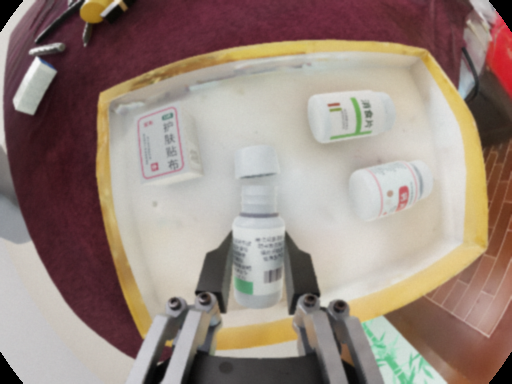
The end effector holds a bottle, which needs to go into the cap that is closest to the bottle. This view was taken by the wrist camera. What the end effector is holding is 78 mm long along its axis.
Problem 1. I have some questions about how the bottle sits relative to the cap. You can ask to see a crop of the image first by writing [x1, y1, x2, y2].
[160, 130, 350, 320]
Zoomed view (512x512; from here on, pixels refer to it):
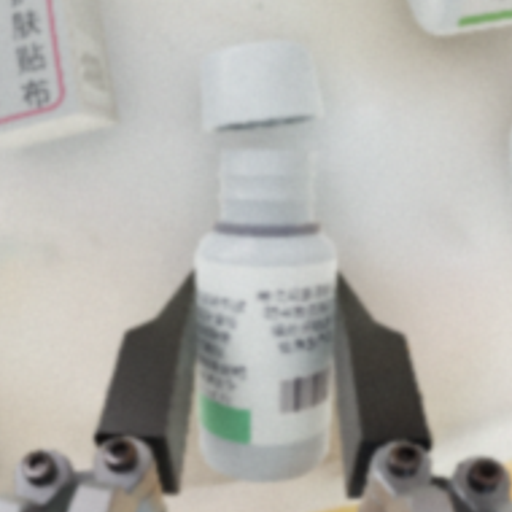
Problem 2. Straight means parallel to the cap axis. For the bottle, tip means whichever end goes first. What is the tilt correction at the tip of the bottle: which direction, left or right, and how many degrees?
Left, 7°
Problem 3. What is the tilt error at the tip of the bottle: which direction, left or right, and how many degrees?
Right, 7°
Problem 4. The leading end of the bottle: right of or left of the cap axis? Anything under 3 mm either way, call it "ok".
ok
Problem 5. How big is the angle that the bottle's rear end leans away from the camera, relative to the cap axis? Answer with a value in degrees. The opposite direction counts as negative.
-1
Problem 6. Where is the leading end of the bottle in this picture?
(267, 151)
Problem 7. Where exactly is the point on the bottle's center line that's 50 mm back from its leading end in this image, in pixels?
(265, 357)
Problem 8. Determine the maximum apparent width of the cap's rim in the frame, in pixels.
109 px
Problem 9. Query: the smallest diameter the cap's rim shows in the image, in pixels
7 px
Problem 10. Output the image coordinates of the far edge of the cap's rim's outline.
(264, 126)
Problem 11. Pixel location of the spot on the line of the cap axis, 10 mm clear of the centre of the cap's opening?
(268, 165)
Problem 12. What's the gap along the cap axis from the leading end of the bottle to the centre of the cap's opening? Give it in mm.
6.5 mm
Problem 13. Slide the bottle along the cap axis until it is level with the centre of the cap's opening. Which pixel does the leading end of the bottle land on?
(263, 123)
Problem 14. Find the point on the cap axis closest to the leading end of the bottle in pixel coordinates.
(267, 151)
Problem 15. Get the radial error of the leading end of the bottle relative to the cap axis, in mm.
0.9 mm
